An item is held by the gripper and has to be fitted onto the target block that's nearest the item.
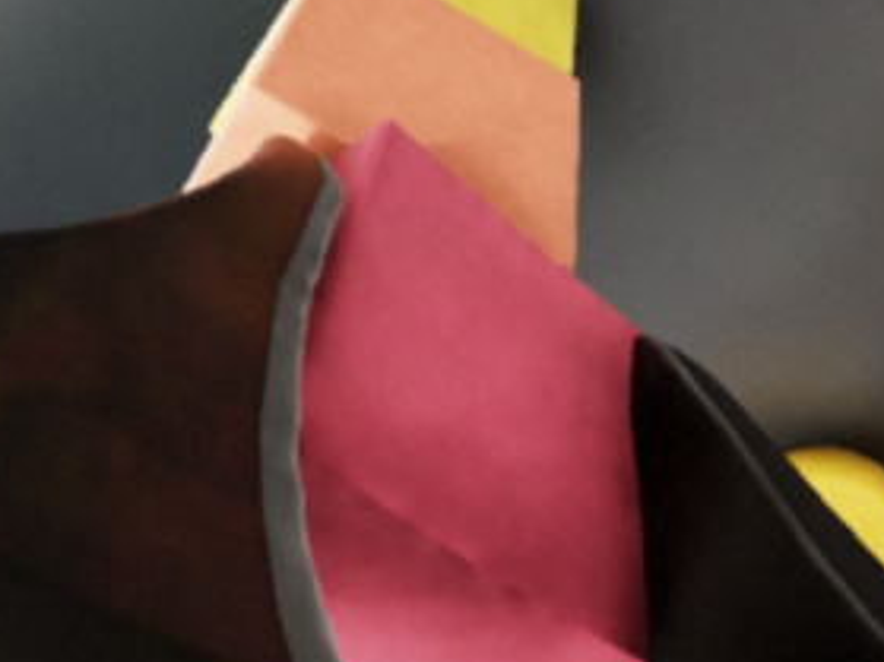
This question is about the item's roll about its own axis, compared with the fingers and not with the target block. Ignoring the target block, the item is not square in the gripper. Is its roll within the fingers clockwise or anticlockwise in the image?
Clockwise

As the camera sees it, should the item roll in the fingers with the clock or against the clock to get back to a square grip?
against the clock

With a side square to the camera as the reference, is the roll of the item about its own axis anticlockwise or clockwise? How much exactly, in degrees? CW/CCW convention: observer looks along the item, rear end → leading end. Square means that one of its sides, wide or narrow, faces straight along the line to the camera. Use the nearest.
clockwise, 33°

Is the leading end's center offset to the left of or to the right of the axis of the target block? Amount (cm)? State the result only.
right, 0.8 cm

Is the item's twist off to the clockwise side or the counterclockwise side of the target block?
clockwise

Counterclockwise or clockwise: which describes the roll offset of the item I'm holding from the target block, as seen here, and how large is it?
Clockwise, 13°.

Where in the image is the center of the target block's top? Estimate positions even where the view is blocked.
[329, 296]

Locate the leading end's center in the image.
[408, 331]

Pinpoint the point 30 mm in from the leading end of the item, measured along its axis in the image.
[343, 593]

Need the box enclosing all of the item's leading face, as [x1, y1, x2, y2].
[162, 110, 671, 488]

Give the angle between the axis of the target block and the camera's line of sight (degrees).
45°

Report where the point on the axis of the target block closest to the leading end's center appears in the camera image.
[323, 313]

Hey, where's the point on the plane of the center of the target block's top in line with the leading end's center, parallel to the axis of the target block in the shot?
[412, 314]

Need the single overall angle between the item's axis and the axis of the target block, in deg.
1°
